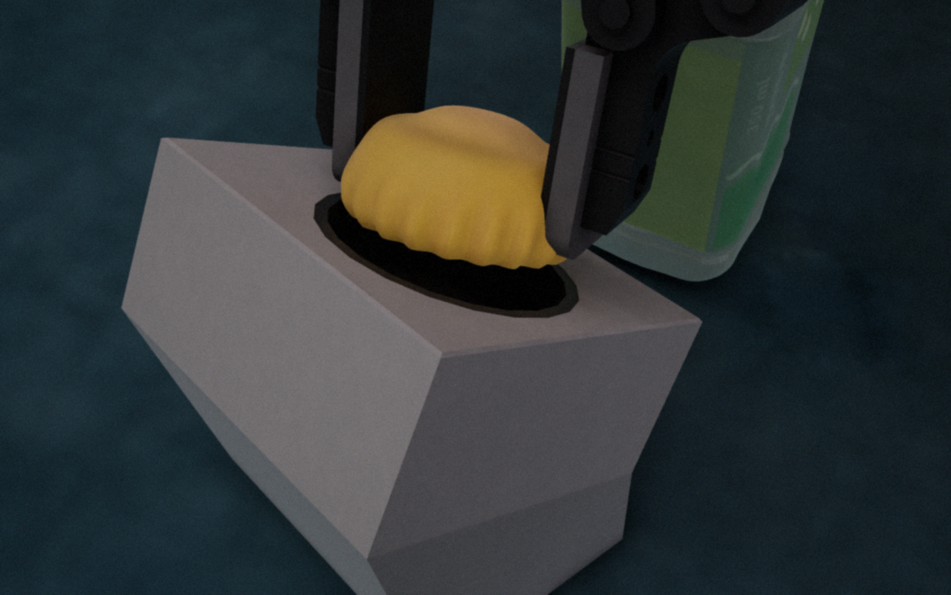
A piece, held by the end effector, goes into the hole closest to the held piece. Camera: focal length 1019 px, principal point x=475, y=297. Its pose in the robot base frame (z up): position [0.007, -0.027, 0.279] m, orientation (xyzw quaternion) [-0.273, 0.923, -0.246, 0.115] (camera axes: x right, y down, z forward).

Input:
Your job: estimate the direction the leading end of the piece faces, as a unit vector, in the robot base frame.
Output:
[-0.13, 0.68, -0.72]
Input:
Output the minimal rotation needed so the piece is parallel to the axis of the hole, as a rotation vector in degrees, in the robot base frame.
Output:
[0, -5, -5]
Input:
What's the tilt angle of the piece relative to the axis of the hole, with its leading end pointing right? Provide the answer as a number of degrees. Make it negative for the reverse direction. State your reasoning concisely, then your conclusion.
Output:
Leading end at x=458, y=230
20 mm back along its center line: x=480, y=128
If it were straight, that would be at x=493, y=133
The difference has a component of 13.1 px left
At about 5.42 px/mm, that's 13.1 / 5.42 = 2.4 mm
Its tail end leans asin(2.4 / 20) = 7° that way, so its leading end points right
Answer: 7
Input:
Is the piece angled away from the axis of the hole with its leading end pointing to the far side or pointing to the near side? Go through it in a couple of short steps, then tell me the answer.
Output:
If it were straight, the piece would be seen about 72° from end-on
It's seen about 75° from end-on
Its tail end leans 75 - 72 = 3° to the far side, so its leading end points to the near side
Answer: Near side
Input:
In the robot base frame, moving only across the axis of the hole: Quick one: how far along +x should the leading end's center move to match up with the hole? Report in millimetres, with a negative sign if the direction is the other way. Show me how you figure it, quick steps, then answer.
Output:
Move right ≈ -0.5 mm, along [-0.91, -0.30, -0.28]
Move to the far side ≈ -2.0 mm, along [0.41, -0.67, -0.62]
x: -0.5 × -0.91 + -2.0 × 0.41 = -0.4 mm
Answer: -0.4
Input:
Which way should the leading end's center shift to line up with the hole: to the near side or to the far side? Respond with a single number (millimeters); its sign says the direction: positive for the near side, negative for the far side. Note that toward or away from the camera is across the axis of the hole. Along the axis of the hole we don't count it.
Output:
2.0
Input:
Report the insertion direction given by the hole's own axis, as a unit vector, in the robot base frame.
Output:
[0.00, 0.68, -0.73]
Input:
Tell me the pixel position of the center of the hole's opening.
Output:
x=448, y=249
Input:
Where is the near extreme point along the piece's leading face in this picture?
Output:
x=446, y=261
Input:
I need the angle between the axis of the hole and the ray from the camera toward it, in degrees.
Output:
71°
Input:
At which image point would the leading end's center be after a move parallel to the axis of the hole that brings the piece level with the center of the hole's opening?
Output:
x=452, y=247
